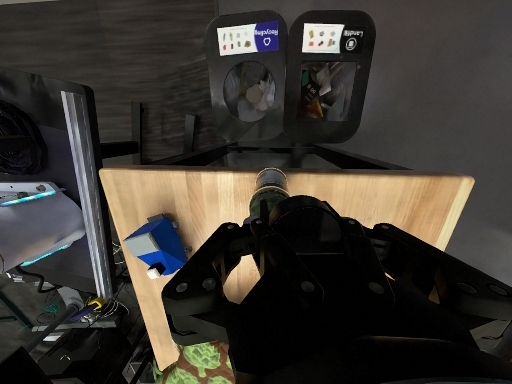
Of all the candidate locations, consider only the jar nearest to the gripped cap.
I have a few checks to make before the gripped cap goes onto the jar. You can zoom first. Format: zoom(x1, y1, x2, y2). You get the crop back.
zoom(200, 150, 350, 300)
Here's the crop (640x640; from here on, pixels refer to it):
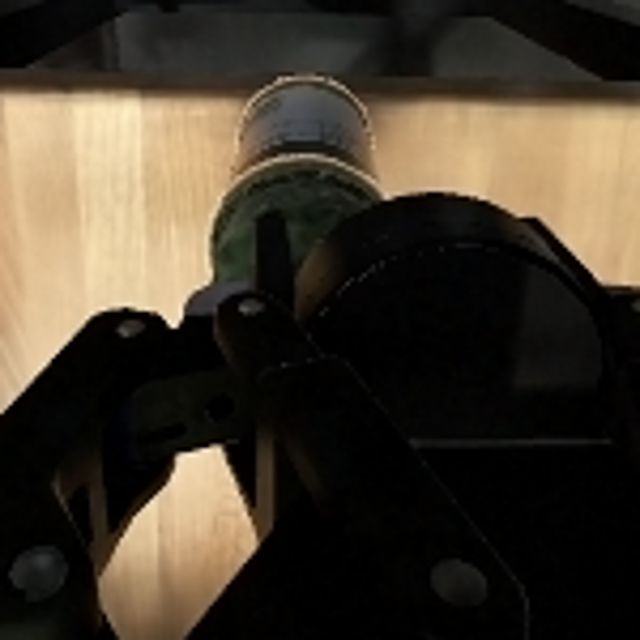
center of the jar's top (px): (303, 292)
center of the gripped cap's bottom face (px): (423, 320)
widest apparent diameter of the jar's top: 188 px
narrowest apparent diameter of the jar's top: 165 px
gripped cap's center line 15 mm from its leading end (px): (443, 367)
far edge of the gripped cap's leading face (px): (435, 433)
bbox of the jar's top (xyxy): [210, 206, 398, 372]
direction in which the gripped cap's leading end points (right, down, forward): [0.03, -0.33, 0.94]
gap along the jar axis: 26.5 mm
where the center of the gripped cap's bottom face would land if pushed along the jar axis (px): (405, 257)
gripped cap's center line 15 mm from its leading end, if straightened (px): (437, 368)

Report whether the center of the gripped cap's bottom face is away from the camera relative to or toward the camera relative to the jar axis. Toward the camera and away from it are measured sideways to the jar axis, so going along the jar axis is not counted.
toward

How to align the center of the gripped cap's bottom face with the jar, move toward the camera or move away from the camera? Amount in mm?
away, 5.8 mm
